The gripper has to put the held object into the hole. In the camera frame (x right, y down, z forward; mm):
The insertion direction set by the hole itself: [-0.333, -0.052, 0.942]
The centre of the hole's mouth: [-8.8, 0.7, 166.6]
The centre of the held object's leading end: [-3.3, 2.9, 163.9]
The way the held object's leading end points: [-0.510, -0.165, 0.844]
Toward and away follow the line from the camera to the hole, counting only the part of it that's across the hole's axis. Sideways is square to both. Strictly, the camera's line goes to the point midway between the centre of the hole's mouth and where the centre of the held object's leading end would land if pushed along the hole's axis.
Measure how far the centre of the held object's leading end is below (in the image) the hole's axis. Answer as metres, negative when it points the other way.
0.0011
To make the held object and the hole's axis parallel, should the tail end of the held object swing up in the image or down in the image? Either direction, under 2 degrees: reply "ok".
up
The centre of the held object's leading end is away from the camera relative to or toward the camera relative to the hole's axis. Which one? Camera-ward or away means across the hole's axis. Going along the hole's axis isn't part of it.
away
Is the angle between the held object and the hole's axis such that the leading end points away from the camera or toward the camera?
toward
